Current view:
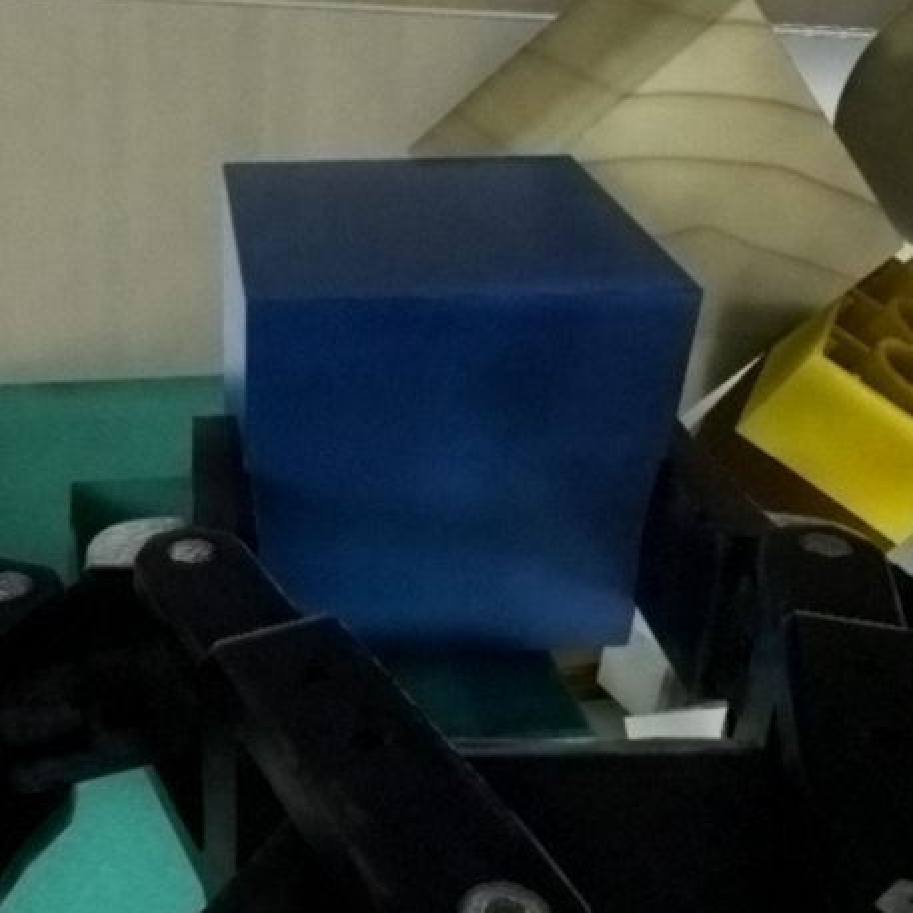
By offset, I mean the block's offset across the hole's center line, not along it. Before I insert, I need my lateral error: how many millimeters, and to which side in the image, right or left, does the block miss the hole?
24.8 mm, right
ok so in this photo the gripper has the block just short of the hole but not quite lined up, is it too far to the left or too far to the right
too far to the right
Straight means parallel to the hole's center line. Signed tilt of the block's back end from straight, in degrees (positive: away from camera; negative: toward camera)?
-4.1°
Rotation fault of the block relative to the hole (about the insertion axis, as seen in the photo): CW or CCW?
CW
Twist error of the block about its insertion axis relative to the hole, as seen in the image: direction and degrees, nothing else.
clockwise 2.3°
